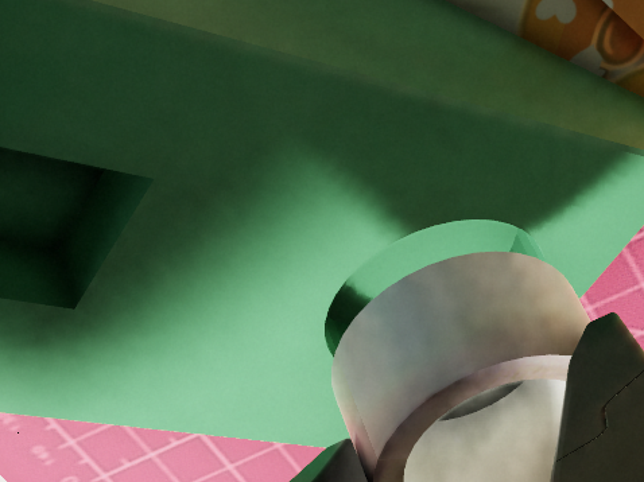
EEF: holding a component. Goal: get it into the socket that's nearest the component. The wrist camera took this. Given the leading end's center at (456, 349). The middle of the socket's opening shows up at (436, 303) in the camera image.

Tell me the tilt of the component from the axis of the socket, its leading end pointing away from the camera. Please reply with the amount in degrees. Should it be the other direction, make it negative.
5.2
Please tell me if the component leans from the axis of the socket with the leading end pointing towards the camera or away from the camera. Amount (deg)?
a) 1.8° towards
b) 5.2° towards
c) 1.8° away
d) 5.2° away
d
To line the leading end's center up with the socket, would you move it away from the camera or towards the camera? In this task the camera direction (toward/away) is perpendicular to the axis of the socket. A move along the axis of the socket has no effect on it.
away
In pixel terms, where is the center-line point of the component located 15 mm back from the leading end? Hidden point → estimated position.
(494, 432)
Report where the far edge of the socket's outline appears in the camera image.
(464, 363)
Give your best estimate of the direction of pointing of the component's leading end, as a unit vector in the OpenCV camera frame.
[-0.28, -0.69, 0.66]
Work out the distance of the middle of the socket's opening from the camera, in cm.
25.0 cm
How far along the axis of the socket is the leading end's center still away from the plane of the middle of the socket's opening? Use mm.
23 mm
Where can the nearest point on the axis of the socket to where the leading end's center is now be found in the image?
(489, 419)
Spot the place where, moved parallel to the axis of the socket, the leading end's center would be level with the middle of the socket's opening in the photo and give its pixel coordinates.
(401, 230)
